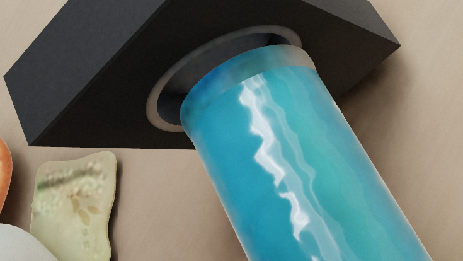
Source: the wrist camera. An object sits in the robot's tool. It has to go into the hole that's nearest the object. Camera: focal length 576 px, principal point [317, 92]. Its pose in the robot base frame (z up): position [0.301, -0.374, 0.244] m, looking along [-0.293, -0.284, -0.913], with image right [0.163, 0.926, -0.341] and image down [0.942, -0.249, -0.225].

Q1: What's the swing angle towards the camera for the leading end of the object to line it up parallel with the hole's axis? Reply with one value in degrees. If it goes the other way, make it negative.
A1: 1.4
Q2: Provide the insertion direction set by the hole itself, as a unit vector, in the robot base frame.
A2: [-0.93, -0.37, 0.00]
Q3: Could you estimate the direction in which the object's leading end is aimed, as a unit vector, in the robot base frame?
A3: [-0.93, -0.36, -0.03]
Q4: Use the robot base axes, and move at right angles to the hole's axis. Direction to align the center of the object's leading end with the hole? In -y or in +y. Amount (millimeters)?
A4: -y, 3.6 mm
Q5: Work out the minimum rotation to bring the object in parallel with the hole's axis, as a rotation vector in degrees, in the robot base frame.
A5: [-1, 1, 0]
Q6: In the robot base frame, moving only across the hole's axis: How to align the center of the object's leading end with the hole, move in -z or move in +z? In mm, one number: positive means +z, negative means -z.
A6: 1.1
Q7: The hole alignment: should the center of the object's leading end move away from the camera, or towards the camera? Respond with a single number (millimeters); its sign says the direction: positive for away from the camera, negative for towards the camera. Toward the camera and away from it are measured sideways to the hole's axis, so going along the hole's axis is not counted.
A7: 0.0
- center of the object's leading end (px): [245, 88]
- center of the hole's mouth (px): [227, 82]
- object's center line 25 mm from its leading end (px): [279, 151]
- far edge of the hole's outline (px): [243, 108]
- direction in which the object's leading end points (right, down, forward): [-0.48, -0.78, 0.40]
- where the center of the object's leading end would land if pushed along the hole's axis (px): [238, 76]
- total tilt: 1.6°
